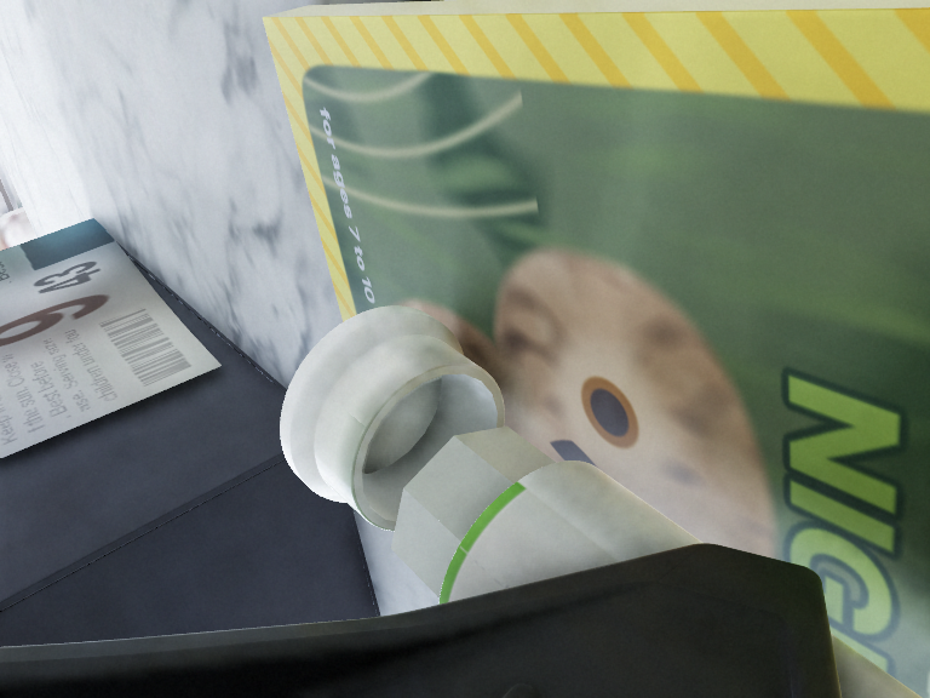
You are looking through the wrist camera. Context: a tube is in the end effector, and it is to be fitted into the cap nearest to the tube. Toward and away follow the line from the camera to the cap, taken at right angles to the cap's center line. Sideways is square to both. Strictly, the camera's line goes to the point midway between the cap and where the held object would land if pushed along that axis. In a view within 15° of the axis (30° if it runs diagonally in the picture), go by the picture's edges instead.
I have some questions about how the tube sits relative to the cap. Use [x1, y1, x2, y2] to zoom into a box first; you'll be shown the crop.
[130, 278, 550, 698]
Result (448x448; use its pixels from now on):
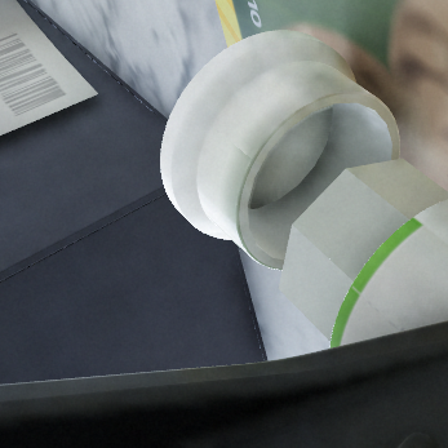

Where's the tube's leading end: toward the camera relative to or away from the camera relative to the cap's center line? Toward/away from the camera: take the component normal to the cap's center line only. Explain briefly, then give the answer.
Leading end at x=356, y=239, cap at x=323, y=183
Gap along the axis ≈ 14.6 mm
Pushed straight in, it lands at x=291, y=185
Its miss has a component of 24.0 px toward the camera
Scale that way ≈ 4.74 px/mm
Offset = 24.0 / 4.74 = 5.1 mm
=> toward

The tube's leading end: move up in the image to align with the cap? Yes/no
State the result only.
yes

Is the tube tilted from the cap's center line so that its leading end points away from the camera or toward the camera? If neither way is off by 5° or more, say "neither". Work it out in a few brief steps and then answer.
Leading end at x=356, y=239
10 mm back along its center line: x=406, y=282
If it were straight, that would be at x=407, y=281
The difference has a component of 0.2 px toward the camera
At about 4.65 px/mm, that's 0.2 / 4.65 = 0.0 mm
Its rear end leans asin(0.0 / 10) = 0° that way
=> neither
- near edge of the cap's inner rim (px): x=275, y=143
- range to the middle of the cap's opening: 13.7 cm
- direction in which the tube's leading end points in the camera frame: [-0.60, -0.41, 0.69]
